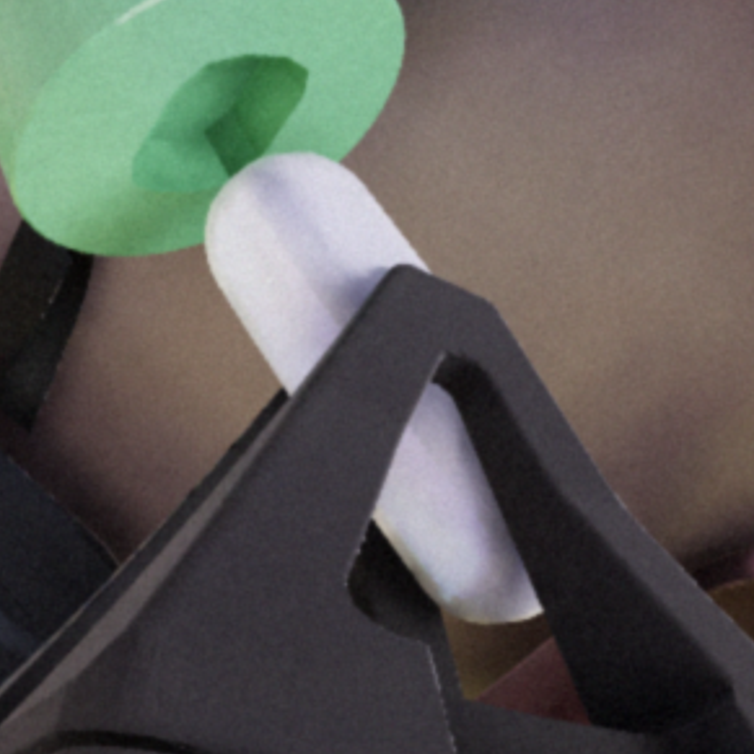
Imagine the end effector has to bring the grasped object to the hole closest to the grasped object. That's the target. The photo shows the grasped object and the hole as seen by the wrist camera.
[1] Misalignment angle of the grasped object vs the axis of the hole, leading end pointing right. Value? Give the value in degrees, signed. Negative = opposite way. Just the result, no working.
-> -4
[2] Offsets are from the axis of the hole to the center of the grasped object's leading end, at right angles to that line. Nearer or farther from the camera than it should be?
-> farther
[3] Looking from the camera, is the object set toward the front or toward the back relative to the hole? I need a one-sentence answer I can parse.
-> It is set toward the back.
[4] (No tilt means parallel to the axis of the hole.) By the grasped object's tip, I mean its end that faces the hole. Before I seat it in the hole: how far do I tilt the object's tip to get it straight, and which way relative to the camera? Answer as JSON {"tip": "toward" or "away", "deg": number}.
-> {"tip": "away", "deg": 4}
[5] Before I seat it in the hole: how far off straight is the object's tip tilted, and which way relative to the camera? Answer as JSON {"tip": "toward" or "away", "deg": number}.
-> {"tip": "toward", "deg": 4}
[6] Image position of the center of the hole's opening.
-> (220, 127)
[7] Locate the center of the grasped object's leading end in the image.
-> (250, 177)
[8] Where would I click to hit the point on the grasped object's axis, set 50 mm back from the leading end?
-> (461, 473)
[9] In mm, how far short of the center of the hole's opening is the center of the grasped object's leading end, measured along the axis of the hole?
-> 8.1 mm
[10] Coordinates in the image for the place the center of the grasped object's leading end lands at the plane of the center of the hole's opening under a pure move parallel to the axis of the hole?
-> (225, 134)
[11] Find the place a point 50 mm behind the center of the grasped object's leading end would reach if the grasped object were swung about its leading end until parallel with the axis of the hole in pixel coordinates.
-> (437, 484)
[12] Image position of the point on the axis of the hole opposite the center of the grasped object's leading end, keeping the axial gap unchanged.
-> (244, 170)
